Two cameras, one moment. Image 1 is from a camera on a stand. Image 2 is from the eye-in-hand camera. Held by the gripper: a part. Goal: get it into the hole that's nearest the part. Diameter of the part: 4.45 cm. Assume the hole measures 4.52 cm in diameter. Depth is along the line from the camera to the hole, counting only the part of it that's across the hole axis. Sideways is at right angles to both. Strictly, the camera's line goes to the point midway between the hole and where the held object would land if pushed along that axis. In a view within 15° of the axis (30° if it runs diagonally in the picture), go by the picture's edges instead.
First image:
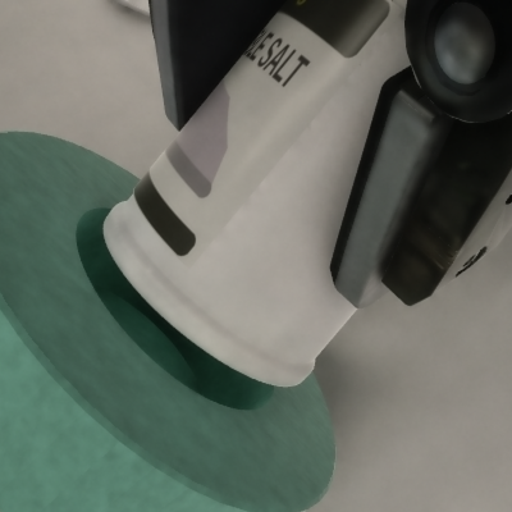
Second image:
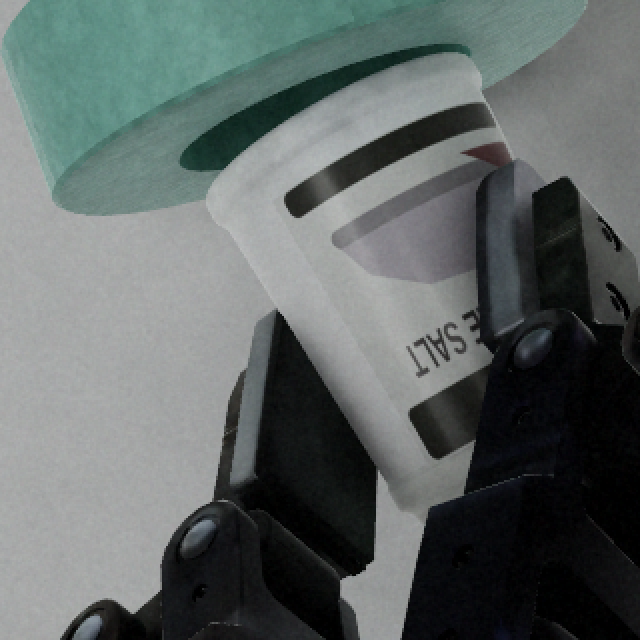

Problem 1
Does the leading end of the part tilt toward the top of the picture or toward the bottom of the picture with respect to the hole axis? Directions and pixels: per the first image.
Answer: down
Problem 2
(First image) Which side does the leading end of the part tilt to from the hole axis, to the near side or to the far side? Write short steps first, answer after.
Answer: If it were straight, the part would be seen about 68° from end-on
It's seen about 73° from end-on
Its rear end leans 73 - 68 = 5° to the far side, so its leading end points to the near side
Final answer: near side
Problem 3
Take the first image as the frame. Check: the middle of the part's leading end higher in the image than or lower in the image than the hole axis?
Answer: lower
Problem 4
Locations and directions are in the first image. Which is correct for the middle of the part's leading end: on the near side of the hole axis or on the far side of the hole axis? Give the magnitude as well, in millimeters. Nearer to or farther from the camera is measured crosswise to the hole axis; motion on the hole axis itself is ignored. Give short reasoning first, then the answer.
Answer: The first image: leading end at (206, 301), hole at (185, 304)
The second image: leading end at (337, 128), hole at (327, 110)
Let g be the gap along the axis, d the offset away from the first image's camera, and s the offset downward in the first image
s ≈ 2.1 mm
In the first image it looks 3.1 mm out along the axis: 0.92 g + 0.39 d = 3.1
In the second image it looks 0.4 mm across the axis (right is positive): 0.75 d - 0.66 s = 0.4
Solving: g = 2.4 mm, d = 2.4 mm
Final answer: far side, 2.4 mm
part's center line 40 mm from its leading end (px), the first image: (366, 113)
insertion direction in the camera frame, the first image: [-0.70, 0.59, 0.40]
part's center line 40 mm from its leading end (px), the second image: (470, 370)
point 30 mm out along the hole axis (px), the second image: (402, 304)
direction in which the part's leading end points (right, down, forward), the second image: [-0.48, -0.87, 0.14]
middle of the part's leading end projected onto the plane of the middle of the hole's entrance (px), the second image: (331, 113)
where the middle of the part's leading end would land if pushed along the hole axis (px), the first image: (197, 309)
